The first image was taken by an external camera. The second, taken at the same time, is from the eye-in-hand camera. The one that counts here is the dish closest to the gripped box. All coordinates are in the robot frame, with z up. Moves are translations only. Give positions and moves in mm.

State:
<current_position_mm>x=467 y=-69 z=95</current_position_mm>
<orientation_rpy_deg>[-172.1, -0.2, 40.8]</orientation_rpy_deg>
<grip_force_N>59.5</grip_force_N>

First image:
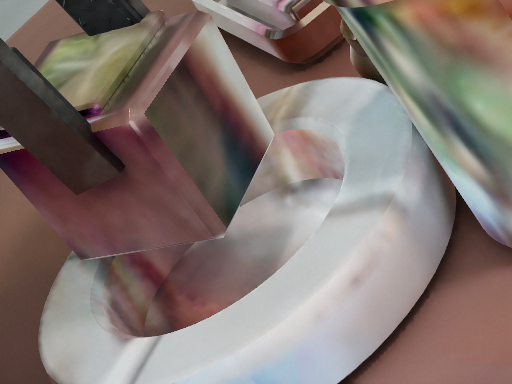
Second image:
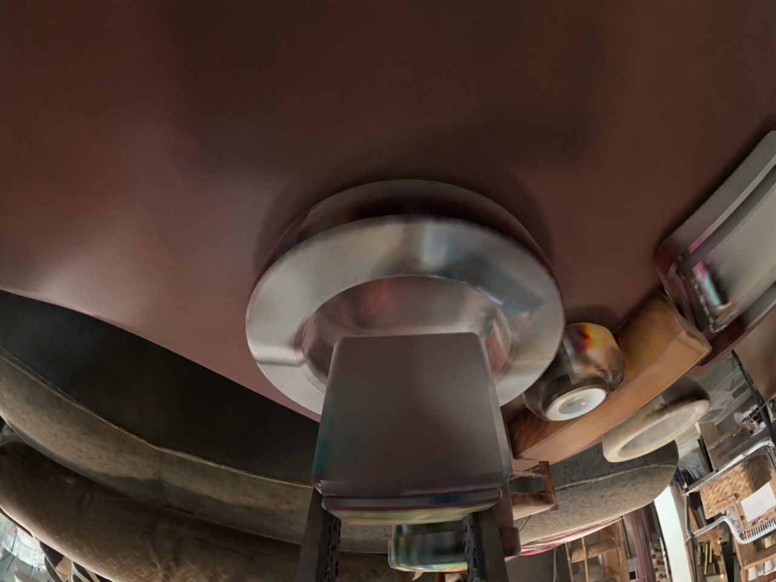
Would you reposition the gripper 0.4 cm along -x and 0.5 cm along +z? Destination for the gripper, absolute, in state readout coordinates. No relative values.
x=463 y=-69 z=100
